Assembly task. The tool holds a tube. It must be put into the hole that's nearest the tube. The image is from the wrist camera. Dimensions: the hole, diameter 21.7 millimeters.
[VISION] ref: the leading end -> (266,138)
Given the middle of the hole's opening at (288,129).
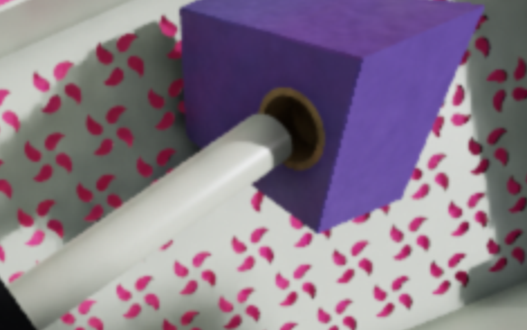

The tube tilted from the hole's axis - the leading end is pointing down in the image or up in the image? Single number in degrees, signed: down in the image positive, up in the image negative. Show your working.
Leading end at (266,138)
50 mm back along its center line: (139,227)
If it were straight, that would be at (121,200)
The difference has a component of 31.1 px down in the image
At about 3.16 px/mm, that's 31.1 / 3.16 = 9.8 mm
Its tail end leans asin(9.8 / 50) = 11° that way, so its leading end points up in the image
So: -11
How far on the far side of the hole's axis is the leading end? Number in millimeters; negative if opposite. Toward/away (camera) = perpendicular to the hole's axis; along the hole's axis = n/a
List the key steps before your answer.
Leading end at (266,138), hole at (288,129)
Gap along the axis ≈ 5.0 mm
Pushed straight in, it lands at (281,132)
Its miss has a component of 6.9 px farther from the camera
Scale that way ≈ 2.24 px/mm
Offset = 6.9 / 2.24 = 3.1 mm
So: 3.1
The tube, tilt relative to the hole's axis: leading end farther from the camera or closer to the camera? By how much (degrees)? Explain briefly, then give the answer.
If it were straight, the tube would be seen about 58° from end-on
It's seen about 54° from end-on
Its tail end leans 58 - 54 = 4° closer to the camera, so its leading end points farther from the camera
So: 4 deg farther
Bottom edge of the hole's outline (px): (302,162)
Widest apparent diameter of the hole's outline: 71 px
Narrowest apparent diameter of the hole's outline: 50 px
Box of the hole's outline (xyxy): [263, 95, 317, 162]
